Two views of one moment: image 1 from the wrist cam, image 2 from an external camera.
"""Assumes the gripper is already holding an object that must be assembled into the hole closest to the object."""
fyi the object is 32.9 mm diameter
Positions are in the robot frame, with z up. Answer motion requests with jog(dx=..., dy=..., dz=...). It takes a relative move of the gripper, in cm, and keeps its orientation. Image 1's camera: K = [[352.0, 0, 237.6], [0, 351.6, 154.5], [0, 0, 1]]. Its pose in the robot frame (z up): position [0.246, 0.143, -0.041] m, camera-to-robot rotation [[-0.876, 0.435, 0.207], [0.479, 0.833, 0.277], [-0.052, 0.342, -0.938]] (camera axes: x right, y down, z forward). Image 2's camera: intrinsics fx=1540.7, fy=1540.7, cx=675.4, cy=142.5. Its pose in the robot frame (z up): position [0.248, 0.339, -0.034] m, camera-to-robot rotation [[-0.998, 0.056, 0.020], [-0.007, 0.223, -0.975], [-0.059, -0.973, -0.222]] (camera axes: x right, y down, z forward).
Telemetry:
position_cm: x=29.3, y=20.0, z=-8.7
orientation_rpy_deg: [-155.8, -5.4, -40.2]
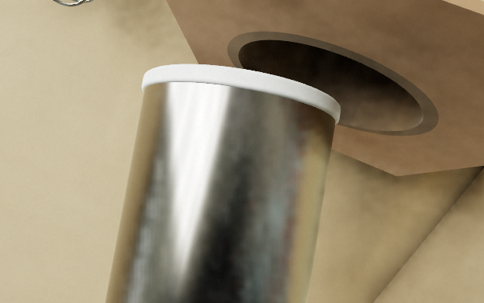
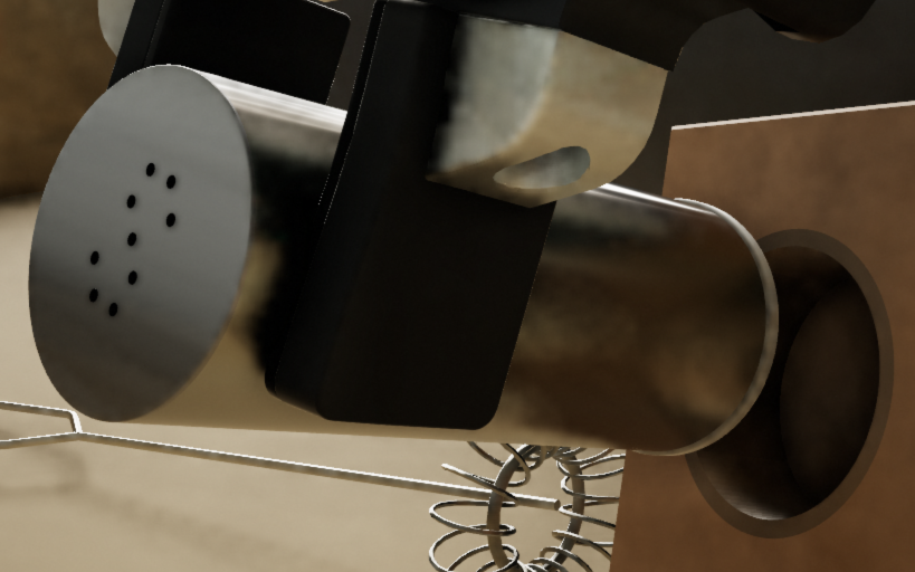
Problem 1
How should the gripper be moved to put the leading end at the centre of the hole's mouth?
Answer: jog(dx=-1.3, dy=0.7, dz=-0.5)
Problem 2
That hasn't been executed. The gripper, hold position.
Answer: jog(dx=0.0, dy=0.0, dz=0.0)
